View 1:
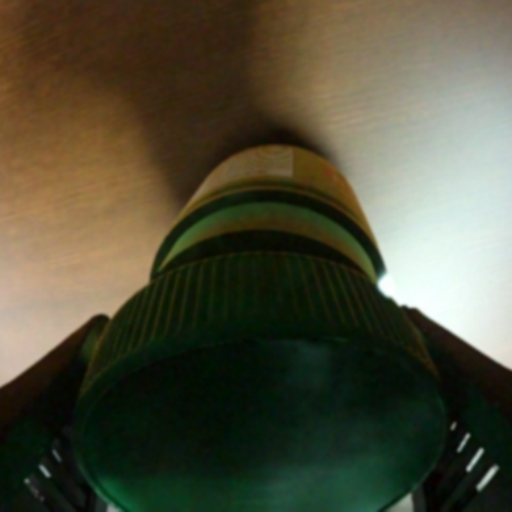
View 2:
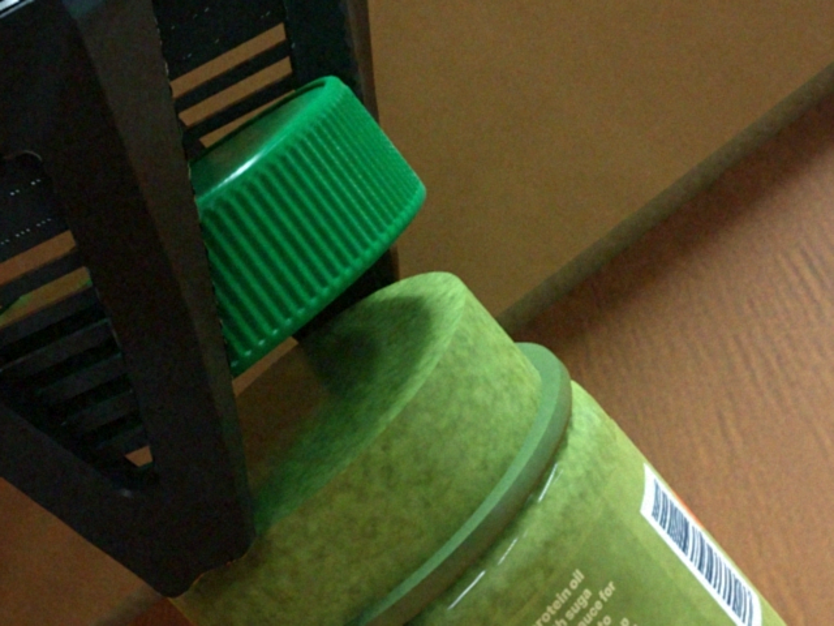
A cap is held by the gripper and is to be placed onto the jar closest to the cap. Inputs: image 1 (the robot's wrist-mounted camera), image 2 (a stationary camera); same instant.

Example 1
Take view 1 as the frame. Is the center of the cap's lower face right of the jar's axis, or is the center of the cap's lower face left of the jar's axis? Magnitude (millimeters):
Right, 0.3 mm
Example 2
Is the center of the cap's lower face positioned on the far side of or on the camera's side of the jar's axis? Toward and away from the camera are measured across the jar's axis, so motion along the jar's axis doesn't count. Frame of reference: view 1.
Far side
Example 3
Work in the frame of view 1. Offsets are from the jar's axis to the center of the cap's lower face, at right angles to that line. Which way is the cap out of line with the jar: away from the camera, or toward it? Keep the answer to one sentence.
It is out of line away from the camera.
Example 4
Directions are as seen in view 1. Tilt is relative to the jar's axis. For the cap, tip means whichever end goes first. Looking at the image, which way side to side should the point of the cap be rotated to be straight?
Right
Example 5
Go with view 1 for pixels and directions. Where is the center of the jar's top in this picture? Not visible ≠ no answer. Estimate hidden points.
[263, 348]
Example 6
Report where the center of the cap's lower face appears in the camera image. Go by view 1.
[258, 397]
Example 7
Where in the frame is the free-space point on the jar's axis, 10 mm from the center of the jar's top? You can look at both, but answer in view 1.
[259, 377]
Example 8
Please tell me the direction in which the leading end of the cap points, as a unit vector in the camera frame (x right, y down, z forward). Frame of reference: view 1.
[-0.03, -0.32, 0.95]
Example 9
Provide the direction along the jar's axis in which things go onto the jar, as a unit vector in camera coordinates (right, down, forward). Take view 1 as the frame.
[0.10, -0.31, 0.95]
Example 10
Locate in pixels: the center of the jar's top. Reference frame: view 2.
[296, 417]
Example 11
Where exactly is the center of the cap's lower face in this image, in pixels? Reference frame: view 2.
[229, 334]
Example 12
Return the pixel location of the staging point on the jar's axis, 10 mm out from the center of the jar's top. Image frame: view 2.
[250, 366]
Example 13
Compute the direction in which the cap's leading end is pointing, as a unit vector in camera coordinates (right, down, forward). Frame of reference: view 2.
[0.59, 0.79, 0.19]
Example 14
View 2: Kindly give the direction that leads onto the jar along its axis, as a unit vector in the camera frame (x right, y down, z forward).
[0.62, 0.72, 0.30]
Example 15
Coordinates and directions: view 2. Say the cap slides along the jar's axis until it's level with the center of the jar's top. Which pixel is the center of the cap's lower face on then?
[300, 414]
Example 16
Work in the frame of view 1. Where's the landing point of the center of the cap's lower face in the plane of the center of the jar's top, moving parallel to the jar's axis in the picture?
[264, 351]
